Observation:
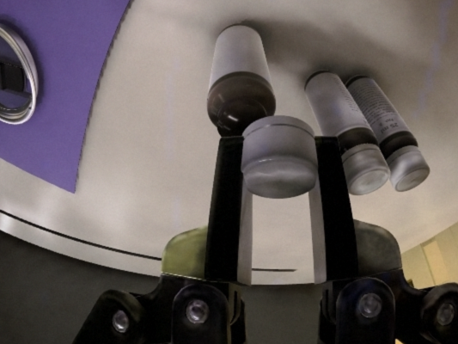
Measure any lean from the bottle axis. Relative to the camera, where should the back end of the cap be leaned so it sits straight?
Toward the camera
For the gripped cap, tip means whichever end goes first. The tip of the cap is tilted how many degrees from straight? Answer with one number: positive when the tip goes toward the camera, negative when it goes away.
+3°
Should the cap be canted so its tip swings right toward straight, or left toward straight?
Left
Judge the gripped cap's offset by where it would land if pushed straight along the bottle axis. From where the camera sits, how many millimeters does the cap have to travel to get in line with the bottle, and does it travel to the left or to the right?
10.2 mm, to the left
